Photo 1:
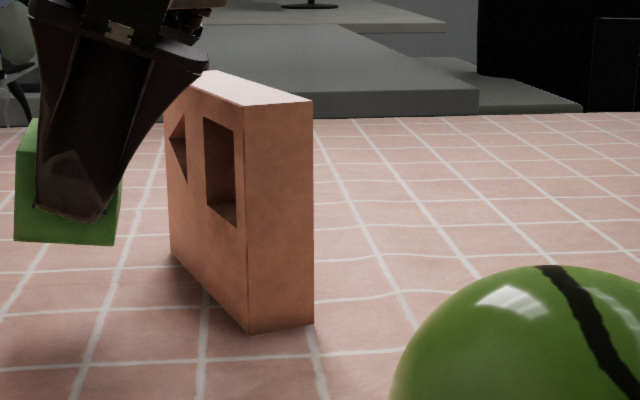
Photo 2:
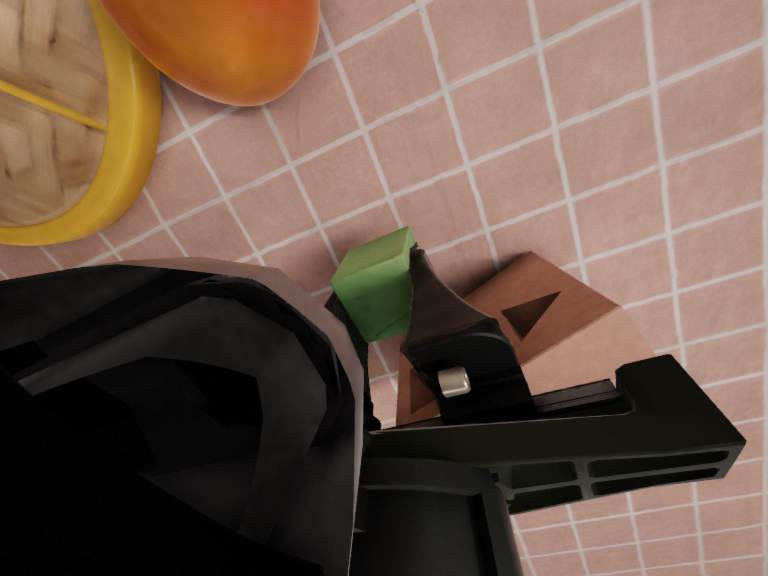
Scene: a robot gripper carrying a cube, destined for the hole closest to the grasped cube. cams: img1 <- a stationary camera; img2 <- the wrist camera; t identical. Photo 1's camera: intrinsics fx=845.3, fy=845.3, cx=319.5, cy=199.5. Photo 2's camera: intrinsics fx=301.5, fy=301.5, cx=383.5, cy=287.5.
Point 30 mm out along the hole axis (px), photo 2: x=398, y=332
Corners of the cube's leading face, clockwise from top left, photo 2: x=378, y=302, x=436, y=283, x=435, y=325, x=365, y=344
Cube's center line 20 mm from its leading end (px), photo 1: x=64, y=179
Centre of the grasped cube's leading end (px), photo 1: x=120, y=184
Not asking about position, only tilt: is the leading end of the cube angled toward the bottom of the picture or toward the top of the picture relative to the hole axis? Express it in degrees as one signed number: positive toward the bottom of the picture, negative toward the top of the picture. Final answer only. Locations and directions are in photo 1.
12
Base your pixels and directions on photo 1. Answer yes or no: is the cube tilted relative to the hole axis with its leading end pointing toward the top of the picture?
No
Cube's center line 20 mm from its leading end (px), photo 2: x=384, y=279
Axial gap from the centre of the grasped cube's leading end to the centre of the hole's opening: 36 mm
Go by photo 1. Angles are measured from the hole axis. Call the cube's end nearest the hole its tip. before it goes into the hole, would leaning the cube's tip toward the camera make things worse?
yes
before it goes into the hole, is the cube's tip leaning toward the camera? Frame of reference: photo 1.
yes
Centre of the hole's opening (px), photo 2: x=436, y=372
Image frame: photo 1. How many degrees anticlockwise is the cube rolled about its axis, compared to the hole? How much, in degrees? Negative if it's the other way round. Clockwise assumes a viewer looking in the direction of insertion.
-11
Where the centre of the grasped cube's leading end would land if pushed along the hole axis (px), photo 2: x=447, y=361
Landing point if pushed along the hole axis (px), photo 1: x=213, y=174
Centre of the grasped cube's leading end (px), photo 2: x=402, y=312
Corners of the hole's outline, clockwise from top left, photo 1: x=202, y=116, x=233, y=131, x=236, y=228, x=206, y=205
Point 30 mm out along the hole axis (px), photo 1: x=140, y=178
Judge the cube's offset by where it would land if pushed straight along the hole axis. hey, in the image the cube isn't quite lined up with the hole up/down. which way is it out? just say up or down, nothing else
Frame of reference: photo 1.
down
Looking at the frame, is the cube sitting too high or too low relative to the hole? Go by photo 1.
Too low
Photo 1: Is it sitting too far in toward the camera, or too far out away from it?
Too far out away from it
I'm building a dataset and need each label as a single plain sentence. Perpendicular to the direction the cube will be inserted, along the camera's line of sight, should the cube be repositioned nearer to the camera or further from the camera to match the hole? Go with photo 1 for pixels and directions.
It should be repositioned nearer to the camera.
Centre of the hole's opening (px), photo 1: x=219, y=170
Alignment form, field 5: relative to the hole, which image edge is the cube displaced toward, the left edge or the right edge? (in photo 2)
Right edge
